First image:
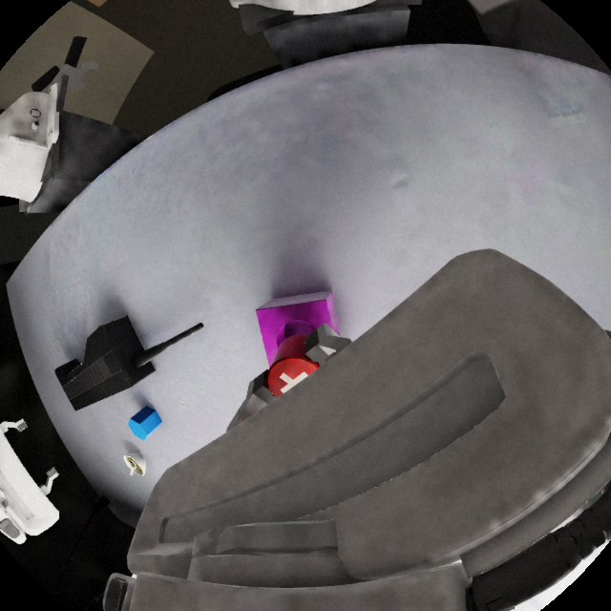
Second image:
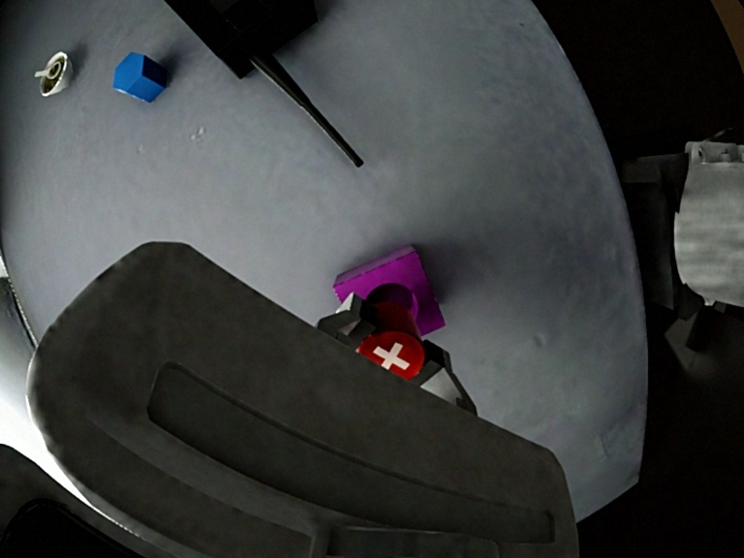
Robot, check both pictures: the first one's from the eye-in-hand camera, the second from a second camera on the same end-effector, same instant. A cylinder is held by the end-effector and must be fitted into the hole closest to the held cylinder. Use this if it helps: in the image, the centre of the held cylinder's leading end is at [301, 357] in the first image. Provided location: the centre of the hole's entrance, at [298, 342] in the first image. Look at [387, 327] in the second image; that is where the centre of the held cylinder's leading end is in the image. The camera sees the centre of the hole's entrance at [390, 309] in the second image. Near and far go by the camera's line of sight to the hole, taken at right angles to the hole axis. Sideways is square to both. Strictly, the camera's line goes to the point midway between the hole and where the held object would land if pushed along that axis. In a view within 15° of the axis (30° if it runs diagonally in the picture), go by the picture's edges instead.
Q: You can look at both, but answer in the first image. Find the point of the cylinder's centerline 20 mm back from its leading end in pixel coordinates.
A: [297, 372]

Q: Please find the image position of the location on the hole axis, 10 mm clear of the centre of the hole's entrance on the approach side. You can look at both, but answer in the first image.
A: [295, 348]

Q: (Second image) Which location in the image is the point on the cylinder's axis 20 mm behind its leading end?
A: [390, 346]

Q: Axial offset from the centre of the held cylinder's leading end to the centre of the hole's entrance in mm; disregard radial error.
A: 13.1 mm

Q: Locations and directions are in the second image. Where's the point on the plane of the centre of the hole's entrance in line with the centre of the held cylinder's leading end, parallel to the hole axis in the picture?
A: [385, 319]

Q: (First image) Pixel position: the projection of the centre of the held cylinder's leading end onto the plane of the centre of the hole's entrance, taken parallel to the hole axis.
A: [305, 349]

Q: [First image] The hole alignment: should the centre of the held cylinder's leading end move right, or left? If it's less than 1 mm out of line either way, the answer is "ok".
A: Left

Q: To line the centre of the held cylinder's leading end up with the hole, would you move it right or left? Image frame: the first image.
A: Left

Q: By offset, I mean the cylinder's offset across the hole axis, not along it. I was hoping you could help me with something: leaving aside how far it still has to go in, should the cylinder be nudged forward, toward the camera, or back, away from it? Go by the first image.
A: forward

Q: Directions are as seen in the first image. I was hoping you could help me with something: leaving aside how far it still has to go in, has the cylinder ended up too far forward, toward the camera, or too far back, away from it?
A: back

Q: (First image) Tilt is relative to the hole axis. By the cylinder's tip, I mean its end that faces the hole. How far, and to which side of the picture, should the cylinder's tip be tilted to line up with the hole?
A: 7° to the right

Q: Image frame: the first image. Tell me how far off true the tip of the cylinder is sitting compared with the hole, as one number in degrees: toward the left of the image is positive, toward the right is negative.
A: 7°

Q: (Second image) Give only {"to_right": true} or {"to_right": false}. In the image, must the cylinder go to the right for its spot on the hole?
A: {"to_right": true}

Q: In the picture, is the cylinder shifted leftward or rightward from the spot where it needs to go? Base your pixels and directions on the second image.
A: It's shifted leftward.

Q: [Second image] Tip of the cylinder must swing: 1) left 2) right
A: 1

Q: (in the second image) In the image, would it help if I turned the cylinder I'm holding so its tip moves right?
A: No
